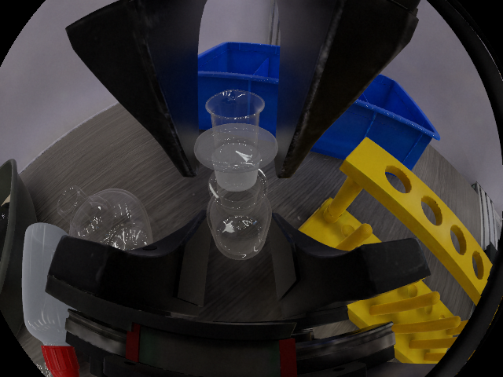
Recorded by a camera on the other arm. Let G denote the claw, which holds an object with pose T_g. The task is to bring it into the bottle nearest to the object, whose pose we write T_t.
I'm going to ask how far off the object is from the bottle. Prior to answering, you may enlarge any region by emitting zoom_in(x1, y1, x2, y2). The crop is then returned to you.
zoom_in(180, 120, 280, 220)
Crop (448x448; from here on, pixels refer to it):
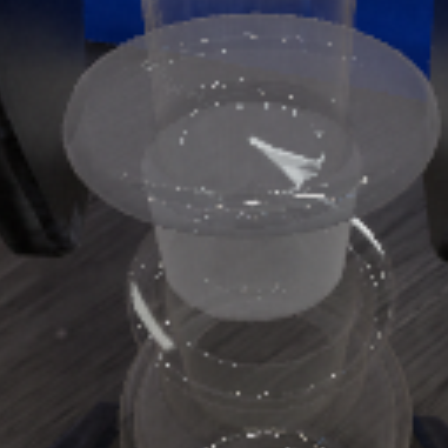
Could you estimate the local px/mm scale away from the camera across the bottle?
6.6
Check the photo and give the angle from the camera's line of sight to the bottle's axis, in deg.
37.7°
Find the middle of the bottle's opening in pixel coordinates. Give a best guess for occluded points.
(260, 280)
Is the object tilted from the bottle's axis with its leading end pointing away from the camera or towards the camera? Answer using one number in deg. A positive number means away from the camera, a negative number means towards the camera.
-9.3
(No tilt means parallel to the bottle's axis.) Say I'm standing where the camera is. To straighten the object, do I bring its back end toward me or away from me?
Toward
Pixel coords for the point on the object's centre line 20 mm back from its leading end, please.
(250, 110)
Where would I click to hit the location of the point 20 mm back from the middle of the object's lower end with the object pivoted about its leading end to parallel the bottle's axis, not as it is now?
(249, 130)
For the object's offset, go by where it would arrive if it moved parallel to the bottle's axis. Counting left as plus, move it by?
-0.7 mm
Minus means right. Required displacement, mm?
-0.7 mm
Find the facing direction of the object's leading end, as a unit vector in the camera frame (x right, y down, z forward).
[-0.03, 0.71, 0.70]
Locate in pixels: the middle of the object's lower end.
(253, 256)
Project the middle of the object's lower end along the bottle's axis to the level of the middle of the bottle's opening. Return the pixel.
(254, 277)
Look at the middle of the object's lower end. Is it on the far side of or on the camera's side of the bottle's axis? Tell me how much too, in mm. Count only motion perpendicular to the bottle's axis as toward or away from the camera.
far side, 0.5 mm
